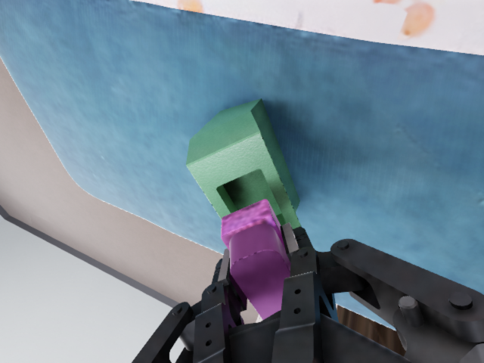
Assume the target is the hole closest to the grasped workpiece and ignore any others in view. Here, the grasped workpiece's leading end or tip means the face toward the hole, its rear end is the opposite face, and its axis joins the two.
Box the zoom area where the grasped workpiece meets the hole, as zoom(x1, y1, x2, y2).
zoom(160, 150, 350, 340)
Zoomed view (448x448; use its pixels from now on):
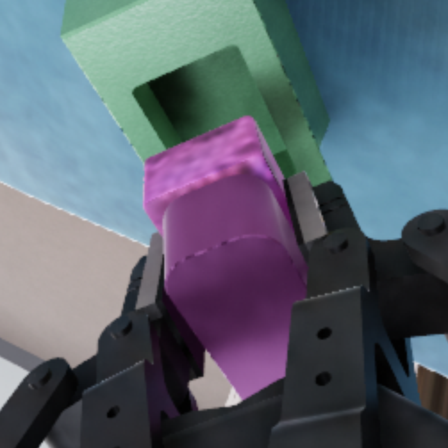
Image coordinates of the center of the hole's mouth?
[224, 144]
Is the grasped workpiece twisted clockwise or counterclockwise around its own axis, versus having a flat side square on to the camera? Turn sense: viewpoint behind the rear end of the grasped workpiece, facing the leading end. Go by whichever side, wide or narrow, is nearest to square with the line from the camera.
Counterclockwise
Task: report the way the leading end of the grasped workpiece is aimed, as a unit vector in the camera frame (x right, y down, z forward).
[-0.05, -0.46, 0.89]
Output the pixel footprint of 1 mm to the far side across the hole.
2.4
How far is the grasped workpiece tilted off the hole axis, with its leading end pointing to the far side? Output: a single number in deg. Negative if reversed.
5
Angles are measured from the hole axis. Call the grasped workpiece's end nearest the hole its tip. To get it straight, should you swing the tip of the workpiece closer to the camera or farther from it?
closer
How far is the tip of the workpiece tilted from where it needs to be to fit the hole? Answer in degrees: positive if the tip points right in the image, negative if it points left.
+2°
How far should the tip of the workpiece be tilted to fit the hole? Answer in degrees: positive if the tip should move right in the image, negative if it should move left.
-2°
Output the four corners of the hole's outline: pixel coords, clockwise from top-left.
[129, 89], [236, 42], [307, 191], [215, 228]
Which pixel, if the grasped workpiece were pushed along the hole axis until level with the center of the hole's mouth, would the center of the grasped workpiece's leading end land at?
[227, 159]
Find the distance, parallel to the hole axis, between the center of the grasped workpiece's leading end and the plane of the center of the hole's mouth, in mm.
27.5 mm
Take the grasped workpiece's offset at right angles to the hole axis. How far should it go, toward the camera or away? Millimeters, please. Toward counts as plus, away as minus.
+6.3 mm
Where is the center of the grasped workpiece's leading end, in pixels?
[242, 219]
